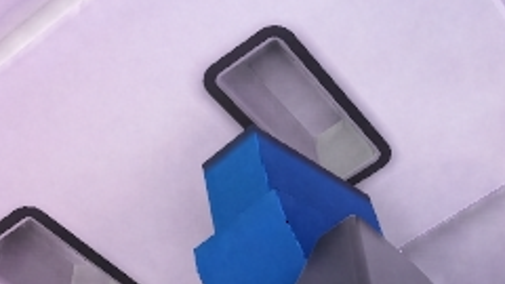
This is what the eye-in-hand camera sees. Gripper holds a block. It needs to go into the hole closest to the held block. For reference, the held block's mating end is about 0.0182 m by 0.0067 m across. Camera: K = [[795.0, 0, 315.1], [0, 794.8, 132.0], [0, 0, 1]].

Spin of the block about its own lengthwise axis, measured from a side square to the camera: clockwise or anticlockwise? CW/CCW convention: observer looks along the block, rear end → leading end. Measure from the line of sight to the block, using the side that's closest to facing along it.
Anticlockwise
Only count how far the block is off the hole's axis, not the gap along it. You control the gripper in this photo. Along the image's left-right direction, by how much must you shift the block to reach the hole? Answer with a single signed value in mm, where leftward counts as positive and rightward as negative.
-2.3 mm
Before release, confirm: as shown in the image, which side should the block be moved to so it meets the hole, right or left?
Right
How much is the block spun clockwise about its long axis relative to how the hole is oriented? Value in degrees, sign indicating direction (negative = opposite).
-7
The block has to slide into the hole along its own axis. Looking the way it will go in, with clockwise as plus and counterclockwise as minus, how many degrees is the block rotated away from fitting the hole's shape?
-7°
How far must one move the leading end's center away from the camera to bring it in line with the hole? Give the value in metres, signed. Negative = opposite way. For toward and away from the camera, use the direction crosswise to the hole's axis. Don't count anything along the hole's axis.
-0.0003
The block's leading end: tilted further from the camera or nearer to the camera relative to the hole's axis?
Nearer
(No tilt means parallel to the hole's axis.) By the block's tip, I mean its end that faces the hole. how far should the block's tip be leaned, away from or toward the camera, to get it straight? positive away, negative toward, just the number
+13°
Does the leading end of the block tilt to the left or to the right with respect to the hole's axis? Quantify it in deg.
5° left
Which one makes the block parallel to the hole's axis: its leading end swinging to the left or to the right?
Right
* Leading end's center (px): [290, 181]
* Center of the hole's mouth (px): [301, 119]
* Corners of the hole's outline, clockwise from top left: [217, 79], [275, 38], [378, 156], [324, 190]
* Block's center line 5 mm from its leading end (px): [301, 220]
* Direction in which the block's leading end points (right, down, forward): [-0.23, -0.71, 0.66]
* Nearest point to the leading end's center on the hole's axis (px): [312, 174]
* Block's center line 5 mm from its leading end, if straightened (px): [295, 213]
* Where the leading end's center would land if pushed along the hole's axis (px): [281, 125]
